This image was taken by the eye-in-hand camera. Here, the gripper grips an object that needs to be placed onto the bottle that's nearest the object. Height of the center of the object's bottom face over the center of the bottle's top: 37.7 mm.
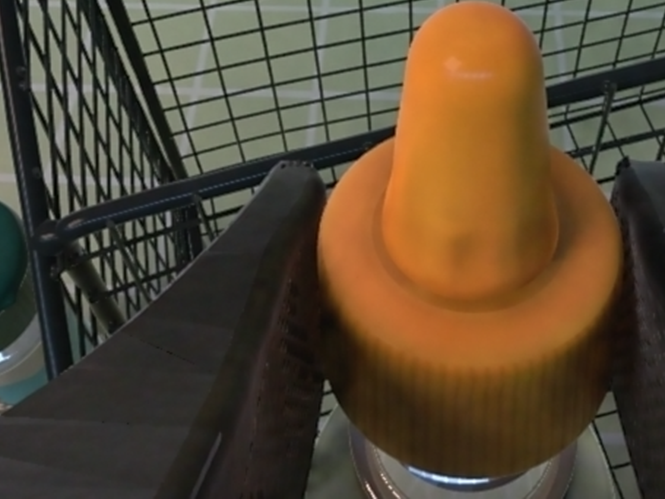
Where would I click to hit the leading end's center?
(466, 336)
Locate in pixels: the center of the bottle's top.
(463, 415)
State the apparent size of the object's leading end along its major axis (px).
293 px
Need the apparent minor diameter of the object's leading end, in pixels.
262 px
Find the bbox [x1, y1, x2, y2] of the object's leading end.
[321, 219, 613, 483]
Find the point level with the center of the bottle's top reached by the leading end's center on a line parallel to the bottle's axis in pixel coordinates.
(460, 436)
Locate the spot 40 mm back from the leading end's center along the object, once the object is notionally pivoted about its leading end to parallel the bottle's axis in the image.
(476, 151)
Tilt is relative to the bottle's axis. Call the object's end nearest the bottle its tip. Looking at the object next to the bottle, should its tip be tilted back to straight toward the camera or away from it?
Its tip should be tilted back away from the camera.
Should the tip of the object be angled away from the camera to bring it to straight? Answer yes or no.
yes
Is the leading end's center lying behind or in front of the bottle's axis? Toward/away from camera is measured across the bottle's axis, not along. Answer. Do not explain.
in front
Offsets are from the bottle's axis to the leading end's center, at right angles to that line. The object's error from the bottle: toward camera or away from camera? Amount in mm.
Toward camera, 2.7 mm.
